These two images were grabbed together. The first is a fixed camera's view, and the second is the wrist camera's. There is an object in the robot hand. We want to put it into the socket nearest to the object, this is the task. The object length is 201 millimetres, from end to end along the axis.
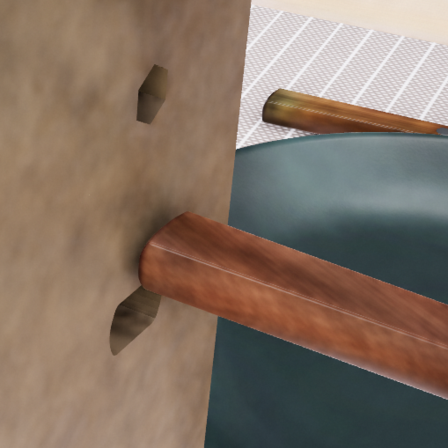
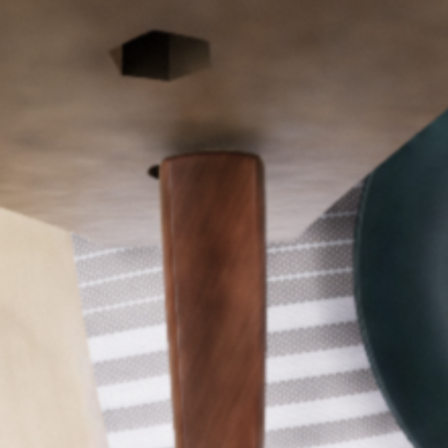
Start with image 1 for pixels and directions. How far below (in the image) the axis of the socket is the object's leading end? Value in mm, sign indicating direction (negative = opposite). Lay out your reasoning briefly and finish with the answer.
Leading end at [154, 245], socket at [136, 313]
Gap along the axis ≈ 0.6 mm
Pushed straight in, it lands at [151, 244]
Its miss has a component of 70.0 px toward the top of the picture
Scale that way ≈ 5.86 px/mm
Offset = 70.0 / 5.86 = 11.9 mm
Final answer: -11.9

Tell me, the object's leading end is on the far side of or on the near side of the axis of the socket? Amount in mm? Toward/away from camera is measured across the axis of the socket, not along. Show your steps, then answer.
Image 1: leading end at [154, 245], socket at [136, 313]
Image 2: leading end at [211, 152], socket at [195, 170]
Let g be the gap along the axis, d the offset away from image 1's camera, and s the offset downward in image 1
s ≈ -11.9 mm
In image 1 it looks -1.3 mm out along the axis: 0.92 g + 0.4 d + 0.01 s = -1.3
In image 2 it looks 2.6 mm across the axis (right is positive): 0.85 d - 0.52 s = 2.6
Solving: g = 0.6 mm, d = -4.2 mm
Final answer: Near side, 4.2 mm
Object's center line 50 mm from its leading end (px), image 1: [433, 344]
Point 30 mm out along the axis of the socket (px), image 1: [294, 373]
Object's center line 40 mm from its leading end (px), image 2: [218, 400]
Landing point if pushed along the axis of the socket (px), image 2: [211, 148]
